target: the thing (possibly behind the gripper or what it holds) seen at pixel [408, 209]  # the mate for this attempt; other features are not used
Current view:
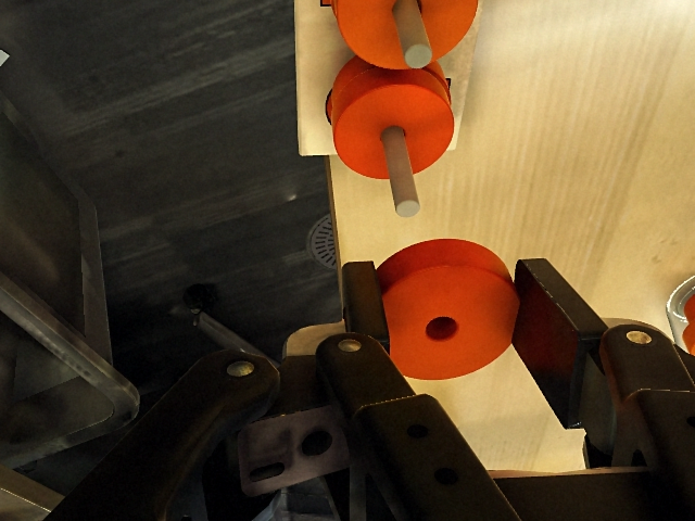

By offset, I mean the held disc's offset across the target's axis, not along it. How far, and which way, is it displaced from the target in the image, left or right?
2.3 mm right
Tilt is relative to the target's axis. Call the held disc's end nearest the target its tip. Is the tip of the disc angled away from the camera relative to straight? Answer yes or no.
yes
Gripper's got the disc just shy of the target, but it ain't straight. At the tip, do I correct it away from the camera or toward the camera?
Toward
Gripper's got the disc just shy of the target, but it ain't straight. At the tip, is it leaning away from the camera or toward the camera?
Away
